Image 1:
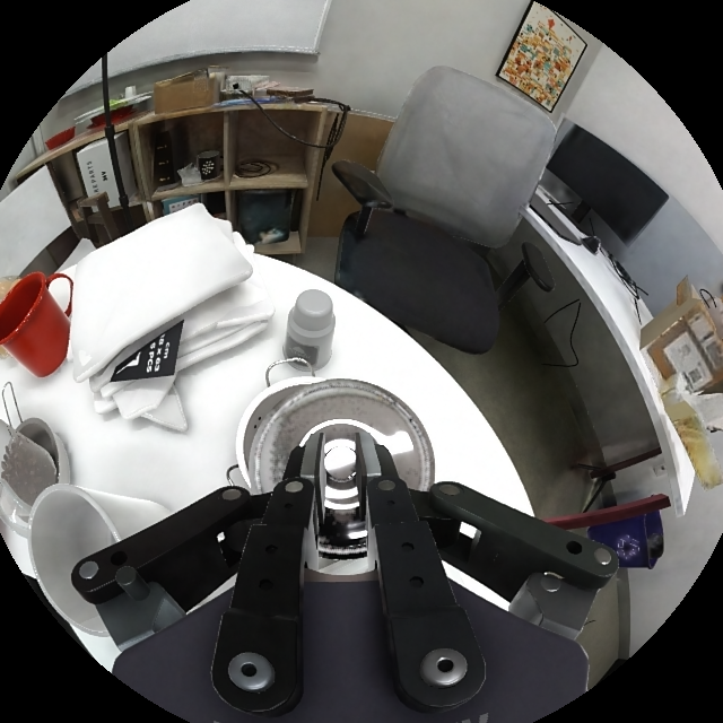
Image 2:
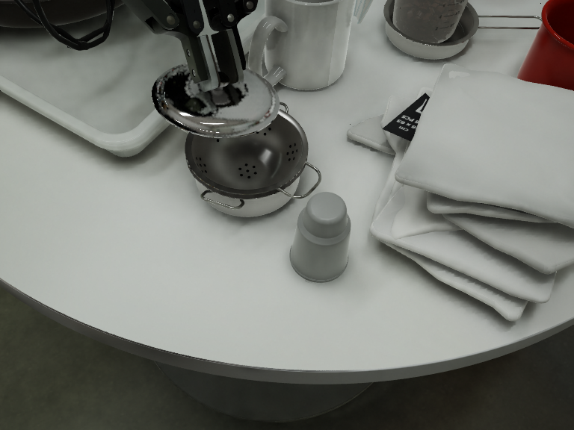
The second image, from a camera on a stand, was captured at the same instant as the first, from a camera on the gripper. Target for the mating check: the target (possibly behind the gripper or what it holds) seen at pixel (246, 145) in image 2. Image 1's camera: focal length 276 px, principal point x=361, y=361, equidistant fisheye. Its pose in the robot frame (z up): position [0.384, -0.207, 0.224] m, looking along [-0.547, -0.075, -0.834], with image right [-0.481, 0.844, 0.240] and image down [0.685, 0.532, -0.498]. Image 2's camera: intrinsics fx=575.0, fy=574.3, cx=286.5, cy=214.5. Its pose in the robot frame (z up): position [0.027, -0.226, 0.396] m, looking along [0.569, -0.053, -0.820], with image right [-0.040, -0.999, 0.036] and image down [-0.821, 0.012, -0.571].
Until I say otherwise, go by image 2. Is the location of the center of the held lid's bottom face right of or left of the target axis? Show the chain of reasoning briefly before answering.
Lower end at x=216, y=97, target at x=246, y=145
Gap along the axis ≈ 41.8 mm
Pushed straight on, it lands at x=219, y=135
Its miss has a component of 26.3 px left
Scale that way ≈ 1.23 px/mm
Offset = 26.3 / 1.23 = 21.4 mm
Answer: left

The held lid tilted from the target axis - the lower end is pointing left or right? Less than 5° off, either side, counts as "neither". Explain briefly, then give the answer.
Lower end at x=216, y=97
10 mm back along its center line: x=217, y=86
If it were straight, that would be at x=215, y=87
The difference has a component of 1.8 px right
At about 1.34 px/mm, that's 1.8 / 1.34 = 1.3 mm
Its back end leans asin(1.3 / 10) = 7° that way, so its lower end points left
Answer: left

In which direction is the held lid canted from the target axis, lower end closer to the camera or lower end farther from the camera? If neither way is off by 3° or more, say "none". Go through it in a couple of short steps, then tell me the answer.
If it were straight, the held lid would be seen about 46° from end-on
It's seen about 55° from end-on
Its back end leans 55 - 46 = 9° farther from the camera, so its lower end points closer to the camera
Answer: closer

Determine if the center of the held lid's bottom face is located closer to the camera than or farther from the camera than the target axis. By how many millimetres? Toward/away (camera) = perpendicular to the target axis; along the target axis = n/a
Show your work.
Image 2: lower end at x=216, y=97, target at x=246, y=145
Image 1: lower end at x=341, y=466, target at x=311, y=443
Let g be the gap along the axis, d the offset away from image 2's camera, and s the offset to the right in image 2
s ≈ -21.4 mm
In image 2 it looks 36.6 mm out along the axis: 0.67 g + 0.75 d + 0.03 s = 36.6
In image 1 it looks -6.5 mm out along the axis: 0.24 g - 0.95 d + 0.21 s = -6.5
Solving: g = 41.5 mm, d = 12.6 mm
Answer: 12.6 mm farther
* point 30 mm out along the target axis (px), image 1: x=315, y=432
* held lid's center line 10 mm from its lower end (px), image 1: x=341, y=465
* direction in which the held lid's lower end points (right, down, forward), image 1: [-0.06, 0.45, 0.89]
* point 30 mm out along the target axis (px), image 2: x=246, y=119
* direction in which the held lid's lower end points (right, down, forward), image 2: [-0.15, 0.68, 0.71]
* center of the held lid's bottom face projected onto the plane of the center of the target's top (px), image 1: x=330, y=476

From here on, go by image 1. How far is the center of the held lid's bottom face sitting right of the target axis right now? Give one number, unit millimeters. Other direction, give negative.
13.7

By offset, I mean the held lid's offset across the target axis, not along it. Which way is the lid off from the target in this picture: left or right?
right
